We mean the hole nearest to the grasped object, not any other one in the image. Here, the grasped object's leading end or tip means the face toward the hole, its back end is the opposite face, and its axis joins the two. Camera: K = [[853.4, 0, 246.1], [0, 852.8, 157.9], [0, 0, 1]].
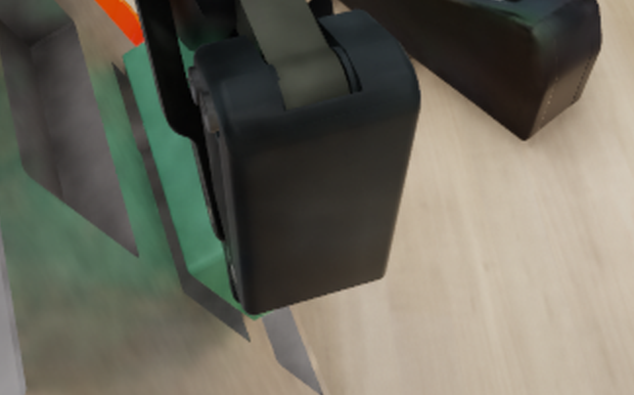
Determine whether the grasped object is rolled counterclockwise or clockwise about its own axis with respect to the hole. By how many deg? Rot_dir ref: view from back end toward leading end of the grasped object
Counterclockwise, 1°
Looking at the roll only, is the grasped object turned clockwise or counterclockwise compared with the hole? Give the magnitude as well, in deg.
Counterclockwise, 1°
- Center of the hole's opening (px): (179, 197)
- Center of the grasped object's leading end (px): (184, 185)
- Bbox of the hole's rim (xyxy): [110, 60, 251, 343]
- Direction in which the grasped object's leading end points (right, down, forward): [-0.86, 0.48, 0.18]
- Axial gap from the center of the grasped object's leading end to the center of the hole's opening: 0.002 m
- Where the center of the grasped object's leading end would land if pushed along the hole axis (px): (179, 188)
